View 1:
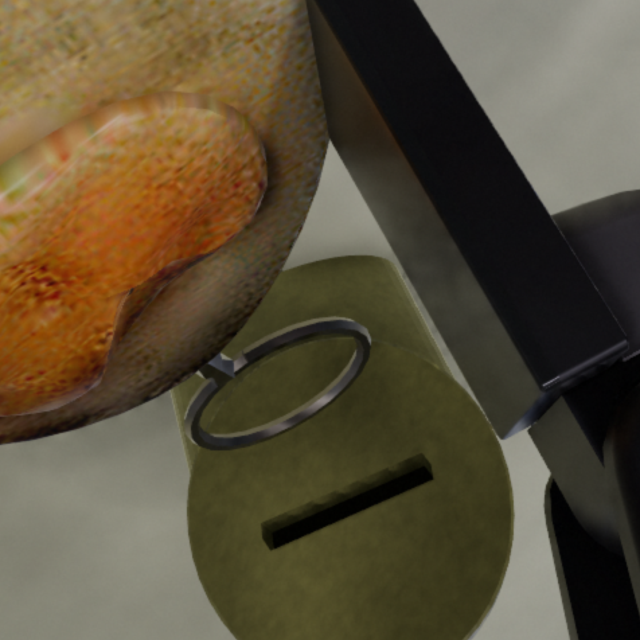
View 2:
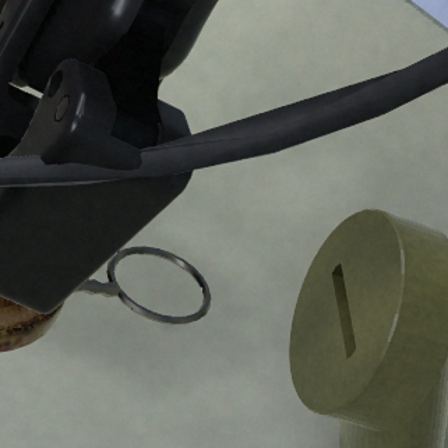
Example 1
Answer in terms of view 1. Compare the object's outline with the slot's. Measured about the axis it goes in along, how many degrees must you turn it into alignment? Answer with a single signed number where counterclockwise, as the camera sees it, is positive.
-6 degrees

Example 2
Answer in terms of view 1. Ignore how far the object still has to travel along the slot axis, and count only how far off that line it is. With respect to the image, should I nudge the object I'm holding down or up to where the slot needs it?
down

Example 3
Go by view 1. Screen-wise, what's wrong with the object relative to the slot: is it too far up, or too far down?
It's too far up on the screen.

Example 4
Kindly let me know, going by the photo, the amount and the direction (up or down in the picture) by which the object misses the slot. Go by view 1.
Up, 6 mm

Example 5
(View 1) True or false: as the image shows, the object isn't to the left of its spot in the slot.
False

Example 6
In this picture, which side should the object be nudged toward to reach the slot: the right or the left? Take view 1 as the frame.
It should be nudged toward the right.

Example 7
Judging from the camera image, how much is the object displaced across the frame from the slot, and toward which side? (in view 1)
3 mm toward the left

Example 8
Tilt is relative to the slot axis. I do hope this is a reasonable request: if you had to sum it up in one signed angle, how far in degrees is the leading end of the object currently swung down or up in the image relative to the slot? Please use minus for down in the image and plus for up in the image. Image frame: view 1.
-7°

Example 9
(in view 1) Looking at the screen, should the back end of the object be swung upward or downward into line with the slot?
downward

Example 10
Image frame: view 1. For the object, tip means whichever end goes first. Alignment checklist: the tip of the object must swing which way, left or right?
left

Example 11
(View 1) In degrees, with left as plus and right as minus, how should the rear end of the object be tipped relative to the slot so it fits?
-4°

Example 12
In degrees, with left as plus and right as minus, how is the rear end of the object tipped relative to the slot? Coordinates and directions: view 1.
+4°
